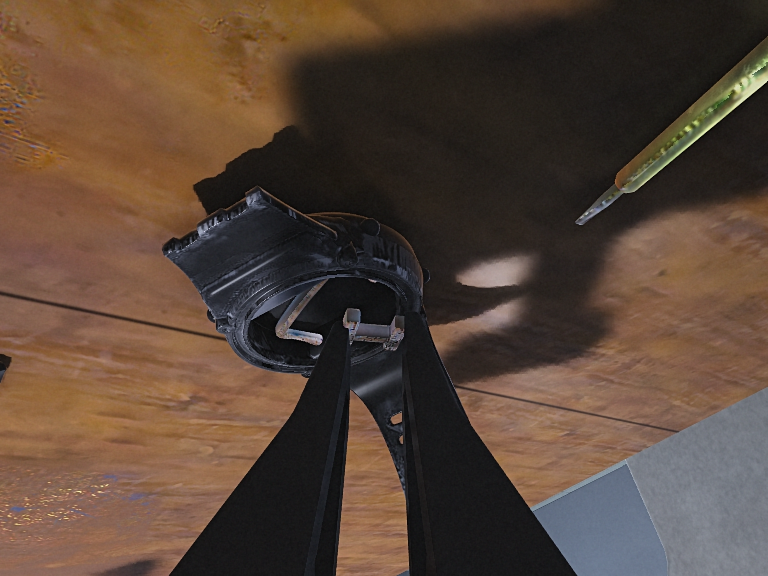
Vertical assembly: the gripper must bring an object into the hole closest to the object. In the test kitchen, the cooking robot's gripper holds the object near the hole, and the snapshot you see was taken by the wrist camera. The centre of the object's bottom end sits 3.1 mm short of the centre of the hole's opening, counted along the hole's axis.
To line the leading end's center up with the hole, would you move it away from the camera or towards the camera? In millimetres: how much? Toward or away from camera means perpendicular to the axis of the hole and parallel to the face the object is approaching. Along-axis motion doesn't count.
away, 0.9 mm
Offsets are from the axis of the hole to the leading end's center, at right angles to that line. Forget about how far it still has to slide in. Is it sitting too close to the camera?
Yes
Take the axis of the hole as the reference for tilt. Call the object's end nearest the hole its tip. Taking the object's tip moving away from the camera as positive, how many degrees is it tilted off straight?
-4.4°
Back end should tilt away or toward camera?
toward
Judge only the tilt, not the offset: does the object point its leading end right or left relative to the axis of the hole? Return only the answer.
right
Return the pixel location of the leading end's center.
[372, 323]
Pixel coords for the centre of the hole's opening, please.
[327, 324]
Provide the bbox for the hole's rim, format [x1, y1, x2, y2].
[247, 277, 402, 364]
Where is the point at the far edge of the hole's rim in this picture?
[337, 361]
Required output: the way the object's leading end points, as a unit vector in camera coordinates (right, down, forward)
[0.01, -0.87, 0.49]
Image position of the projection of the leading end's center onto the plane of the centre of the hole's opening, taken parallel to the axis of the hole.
[369, 312]
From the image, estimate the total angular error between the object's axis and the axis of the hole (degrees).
14.2°
